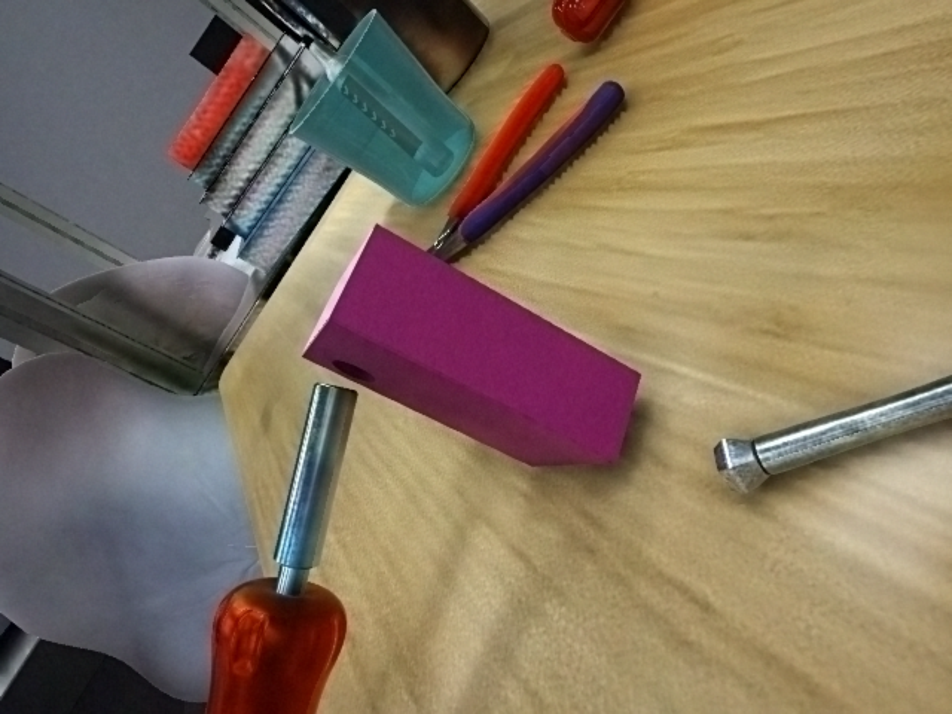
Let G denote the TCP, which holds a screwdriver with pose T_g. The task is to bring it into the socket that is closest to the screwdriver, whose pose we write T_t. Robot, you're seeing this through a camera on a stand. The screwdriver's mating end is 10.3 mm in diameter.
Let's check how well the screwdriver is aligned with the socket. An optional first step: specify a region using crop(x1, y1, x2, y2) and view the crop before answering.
crop(230, 310, 450, 530)
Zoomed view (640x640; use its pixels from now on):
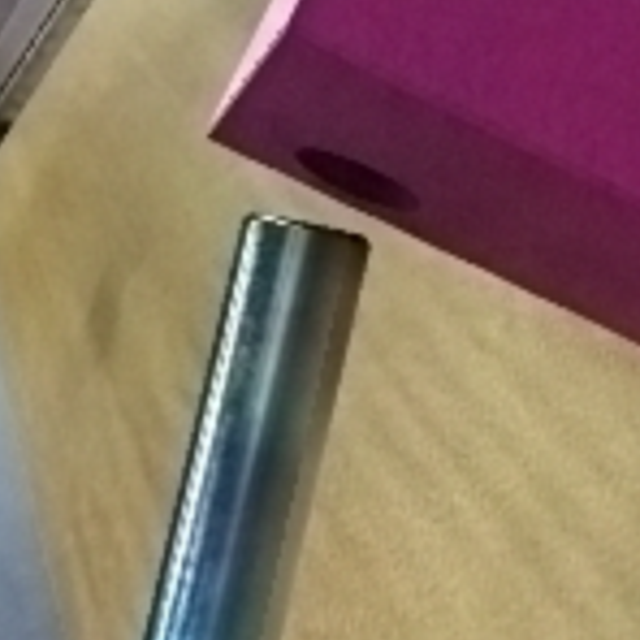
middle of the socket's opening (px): (358,180)
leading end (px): (309,225)
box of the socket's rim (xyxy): [294, 148, 421, 211]
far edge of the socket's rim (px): (351,194)
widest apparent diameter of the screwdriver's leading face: 131 px
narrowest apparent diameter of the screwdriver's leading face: 5 px
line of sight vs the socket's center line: 76°
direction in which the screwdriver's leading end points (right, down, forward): [0.19, -0.97, 0.13]
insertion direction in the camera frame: [0.35, -0.88, 0.34]
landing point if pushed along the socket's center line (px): (336,168)

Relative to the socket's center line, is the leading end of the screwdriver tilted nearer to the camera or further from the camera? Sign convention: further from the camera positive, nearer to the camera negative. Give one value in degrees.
-10

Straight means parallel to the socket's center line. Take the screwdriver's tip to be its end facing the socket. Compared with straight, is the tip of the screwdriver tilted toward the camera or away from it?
The tip is tilted 10° toward the camera.

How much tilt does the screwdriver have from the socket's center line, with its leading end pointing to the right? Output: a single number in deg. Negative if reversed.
-12
